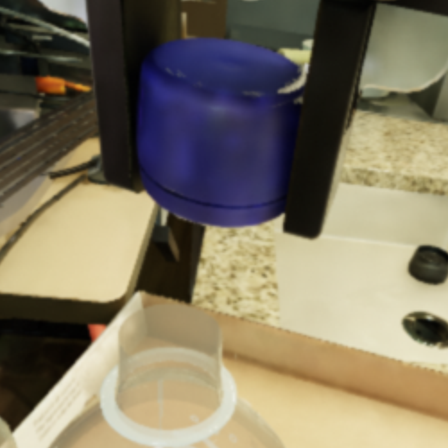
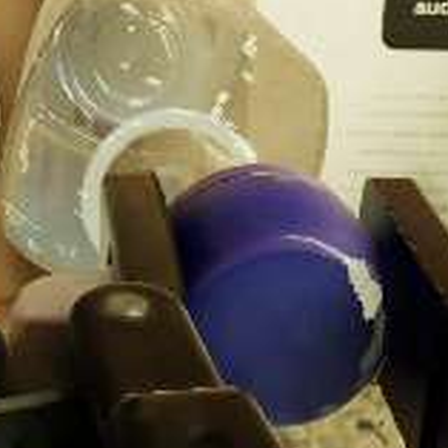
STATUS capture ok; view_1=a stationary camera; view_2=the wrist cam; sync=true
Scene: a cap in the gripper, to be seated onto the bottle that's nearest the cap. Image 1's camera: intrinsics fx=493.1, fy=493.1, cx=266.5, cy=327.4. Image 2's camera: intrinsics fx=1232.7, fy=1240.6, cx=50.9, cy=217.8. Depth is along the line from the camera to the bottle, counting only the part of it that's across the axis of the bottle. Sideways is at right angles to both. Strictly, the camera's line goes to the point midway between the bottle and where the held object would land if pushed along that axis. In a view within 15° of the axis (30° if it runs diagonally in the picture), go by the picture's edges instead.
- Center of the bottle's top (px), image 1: (171, 333)
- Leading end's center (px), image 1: (220, 184)
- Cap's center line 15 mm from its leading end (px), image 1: (227, 106)
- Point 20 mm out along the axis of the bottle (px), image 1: (173, 255)
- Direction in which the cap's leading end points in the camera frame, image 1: [-0.15, 0.68, 0.71]
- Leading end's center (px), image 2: (250, 259)
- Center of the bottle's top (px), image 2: (181, 231)
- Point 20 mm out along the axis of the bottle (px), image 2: (192, 271)
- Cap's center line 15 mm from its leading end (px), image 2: (271, 313)
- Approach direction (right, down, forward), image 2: [0.02, -0.29, 0.96]
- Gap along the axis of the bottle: 0.0340 m
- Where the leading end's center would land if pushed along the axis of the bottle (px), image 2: (222, 192)
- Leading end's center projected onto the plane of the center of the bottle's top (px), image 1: (208, 323)

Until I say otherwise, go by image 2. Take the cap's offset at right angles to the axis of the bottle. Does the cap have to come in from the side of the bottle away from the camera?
No

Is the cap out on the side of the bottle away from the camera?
No

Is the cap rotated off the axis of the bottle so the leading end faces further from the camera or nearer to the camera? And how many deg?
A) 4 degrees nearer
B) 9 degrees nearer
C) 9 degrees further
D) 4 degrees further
B

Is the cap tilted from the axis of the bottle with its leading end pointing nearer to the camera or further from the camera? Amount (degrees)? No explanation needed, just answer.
Nearer, 9 degrees

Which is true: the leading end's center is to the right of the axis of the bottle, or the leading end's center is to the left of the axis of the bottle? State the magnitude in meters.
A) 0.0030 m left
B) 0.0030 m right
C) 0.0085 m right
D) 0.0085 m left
C

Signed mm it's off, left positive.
-8.5 mm
